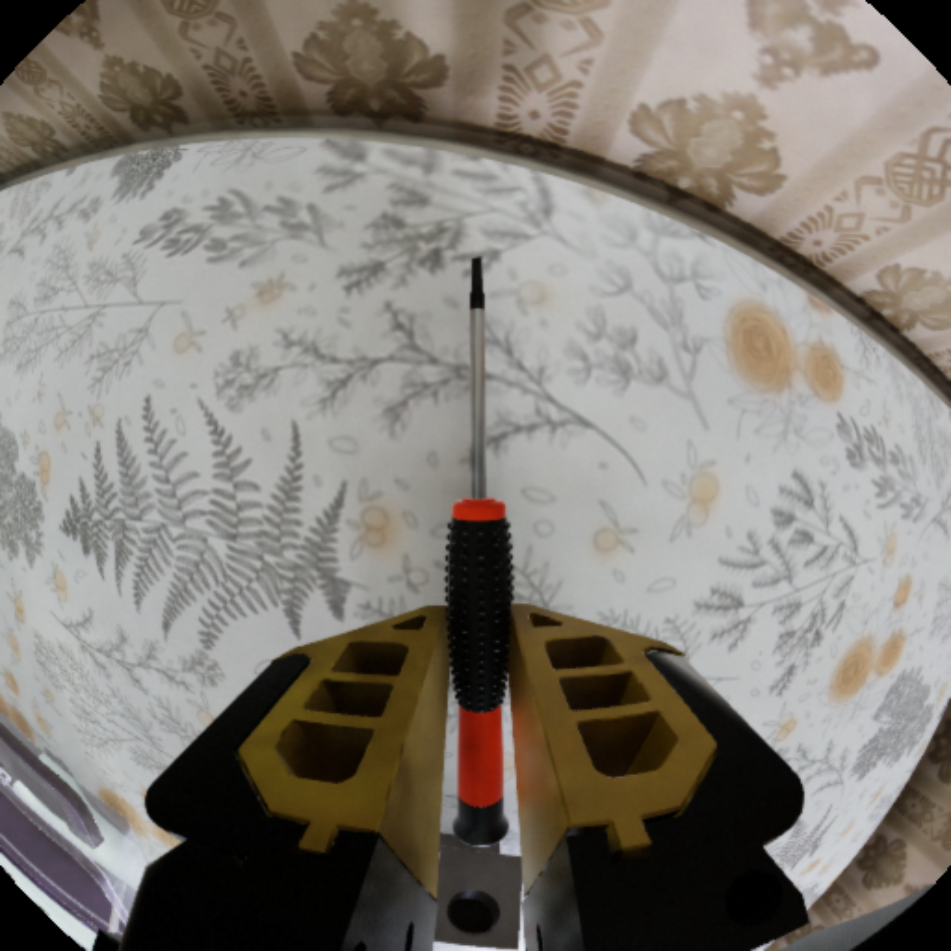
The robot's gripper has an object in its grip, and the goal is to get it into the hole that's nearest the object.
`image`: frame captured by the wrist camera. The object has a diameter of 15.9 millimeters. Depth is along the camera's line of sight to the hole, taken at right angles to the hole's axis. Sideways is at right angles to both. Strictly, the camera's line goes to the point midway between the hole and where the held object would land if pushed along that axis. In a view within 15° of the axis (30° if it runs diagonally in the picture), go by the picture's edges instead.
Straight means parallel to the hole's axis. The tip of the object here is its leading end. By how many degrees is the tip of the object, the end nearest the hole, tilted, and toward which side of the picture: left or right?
14.6° to the right

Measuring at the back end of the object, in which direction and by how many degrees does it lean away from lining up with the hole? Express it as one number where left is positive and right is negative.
+14.6°

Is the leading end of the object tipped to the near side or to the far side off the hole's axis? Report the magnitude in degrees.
6.3° to the near side

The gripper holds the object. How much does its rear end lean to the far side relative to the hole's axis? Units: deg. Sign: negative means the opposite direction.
6.3

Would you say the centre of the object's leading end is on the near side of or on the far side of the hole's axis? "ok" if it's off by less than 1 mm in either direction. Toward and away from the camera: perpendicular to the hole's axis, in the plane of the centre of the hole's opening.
far side

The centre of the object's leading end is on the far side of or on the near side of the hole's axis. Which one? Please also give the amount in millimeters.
13 mm to the far side

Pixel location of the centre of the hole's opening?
(473, 911)

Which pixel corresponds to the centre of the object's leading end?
(480, 828)

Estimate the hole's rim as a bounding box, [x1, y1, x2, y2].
[446, 890, 499, 933]

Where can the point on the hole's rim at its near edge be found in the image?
(461, 930)

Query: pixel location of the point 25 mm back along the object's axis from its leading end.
(480, 771)

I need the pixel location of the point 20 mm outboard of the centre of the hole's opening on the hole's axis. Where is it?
(485, 896)

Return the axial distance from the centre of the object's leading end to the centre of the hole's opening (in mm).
37

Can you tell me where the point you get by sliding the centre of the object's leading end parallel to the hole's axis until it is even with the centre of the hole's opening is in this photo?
(460, 869)

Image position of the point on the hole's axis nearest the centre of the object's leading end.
(498, 879)
